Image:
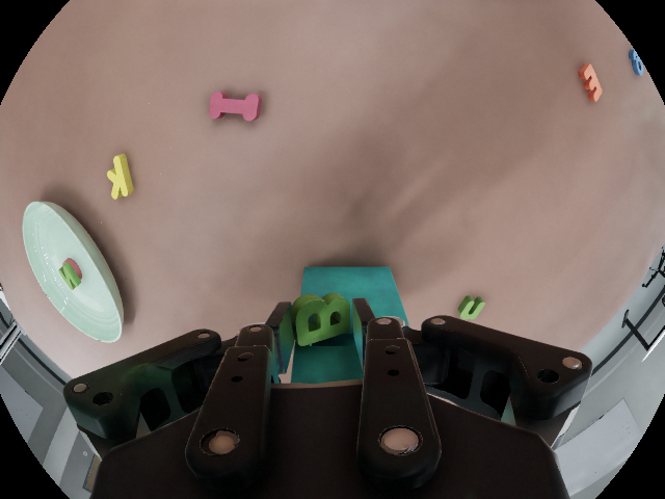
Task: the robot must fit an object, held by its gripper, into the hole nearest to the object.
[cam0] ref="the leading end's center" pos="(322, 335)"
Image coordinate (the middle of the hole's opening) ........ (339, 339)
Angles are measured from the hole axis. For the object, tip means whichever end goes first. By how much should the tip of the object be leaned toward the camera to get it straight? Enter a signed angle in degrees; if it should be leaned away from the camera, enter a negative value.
-15°
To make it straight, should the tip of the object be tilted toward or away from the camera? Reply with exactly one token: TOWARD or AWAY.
AWAY
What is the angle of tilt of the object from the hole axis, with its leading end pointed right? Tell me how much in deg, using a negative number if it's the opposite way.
1
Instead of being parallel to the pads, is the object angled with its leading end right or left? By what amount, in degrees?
Left, 2°
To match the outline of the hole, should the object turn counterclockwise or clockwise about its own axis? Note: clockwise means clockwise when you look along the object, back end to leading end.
Clockwise
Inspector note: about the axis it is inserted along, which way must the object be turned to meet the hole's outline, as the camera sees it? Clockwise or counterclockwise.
clockwise
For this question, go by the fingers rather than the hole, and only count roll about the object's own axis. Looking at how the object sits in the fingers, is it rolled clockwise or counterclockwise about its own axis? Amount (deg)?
Counterclockwise, 27°
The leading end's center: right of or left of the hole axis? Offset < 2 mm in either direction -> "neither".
Left
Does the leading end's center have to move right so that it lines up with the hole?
Yes
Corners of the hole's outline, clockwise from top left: (310, 333), (367, 332), (369, 345), (309, 345)
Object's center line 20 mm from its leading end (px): (320, 303)
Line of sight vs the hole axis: 39°
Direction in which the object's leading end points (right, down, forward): [0.01, 0.96, 0.27]
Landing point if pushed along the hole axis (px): (322, 339)
